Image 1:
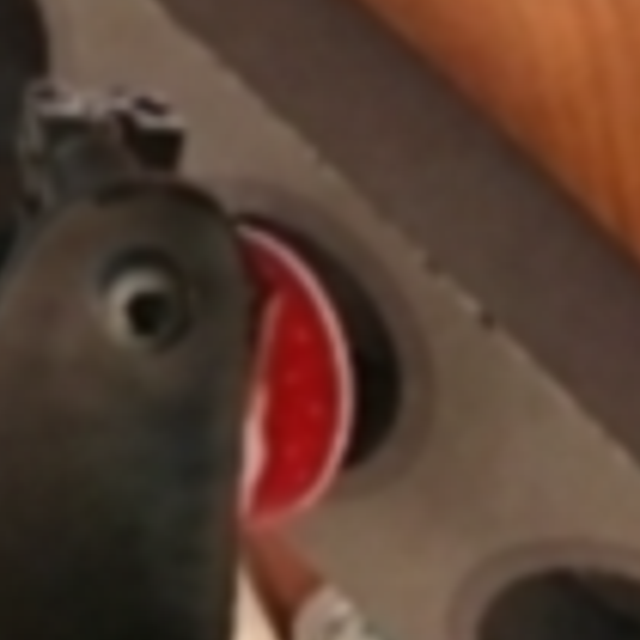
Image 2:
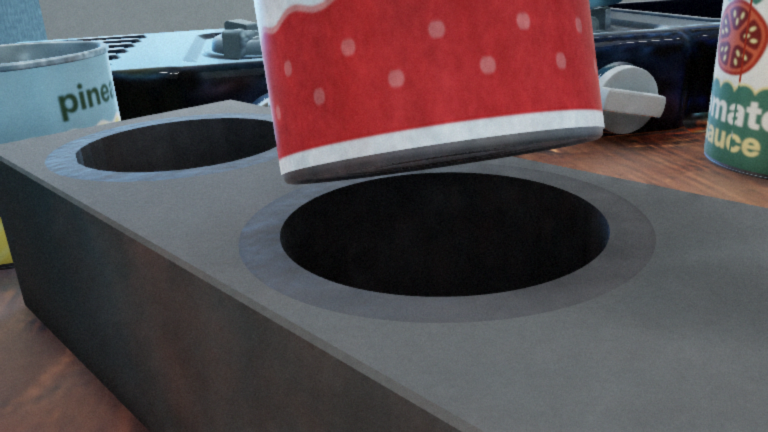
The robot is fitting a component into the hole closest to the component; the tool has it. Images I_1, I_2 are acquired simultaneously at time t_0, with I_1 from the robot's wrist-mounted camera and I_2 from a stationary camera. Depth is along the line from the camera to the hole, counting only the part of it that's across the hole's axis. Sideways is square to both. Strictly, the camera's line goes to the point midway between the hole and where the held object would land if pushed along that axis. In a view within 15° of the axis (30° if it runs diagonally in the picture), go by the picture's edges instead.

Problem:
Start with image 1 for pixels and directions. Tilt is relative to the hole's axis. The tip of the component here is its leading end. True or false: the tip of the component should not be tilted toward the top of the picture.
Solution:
False
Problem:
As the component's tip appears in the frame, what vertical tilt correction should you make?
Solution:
Tip tilted up
